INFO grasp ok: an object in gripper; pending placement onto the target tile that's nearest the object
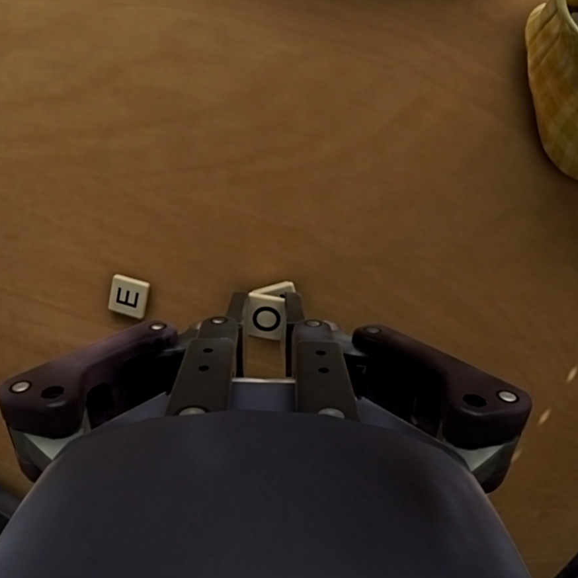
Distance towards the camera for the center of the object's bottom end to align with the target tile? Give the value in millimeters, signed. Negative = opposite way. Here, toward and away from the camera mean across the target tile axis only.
-0.4
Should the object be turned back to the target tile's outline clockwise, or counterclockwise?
counterclockwise
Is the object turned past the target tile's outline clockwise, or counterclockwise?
clockwise
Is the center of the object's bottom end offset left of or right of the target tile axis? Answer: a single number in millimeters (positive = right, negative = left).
-5.3
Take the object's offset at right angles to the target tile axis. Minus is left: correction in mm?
5.3 mm
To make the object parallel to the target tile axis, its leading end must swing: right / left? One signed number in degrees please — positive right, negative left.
0
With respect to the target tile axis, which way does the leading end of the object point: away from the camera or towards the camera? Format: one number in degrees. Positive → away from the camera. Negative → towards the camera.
4
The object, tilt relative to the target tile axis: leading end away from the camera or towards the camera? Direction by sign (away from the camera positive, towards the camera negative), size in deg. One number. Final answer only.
4
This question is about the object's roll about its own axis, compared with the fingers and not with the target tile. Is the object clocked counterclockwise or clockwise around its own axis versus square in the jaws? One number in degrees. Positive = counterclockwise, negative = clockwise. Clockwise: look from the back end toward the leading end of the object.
-9
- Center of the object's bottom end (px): (266, 316)
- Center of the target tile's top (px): (278, 307)
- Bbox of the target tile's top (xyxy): [252, 282, 303, 331]
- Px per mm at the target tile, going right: 2.2
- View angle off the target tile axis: 18°
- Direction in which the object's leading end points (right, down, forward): [0.05, -0.27, 0.96]
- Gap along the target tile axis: 12.9 mm
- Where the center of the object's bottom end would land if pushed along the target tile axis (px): (266, 306)
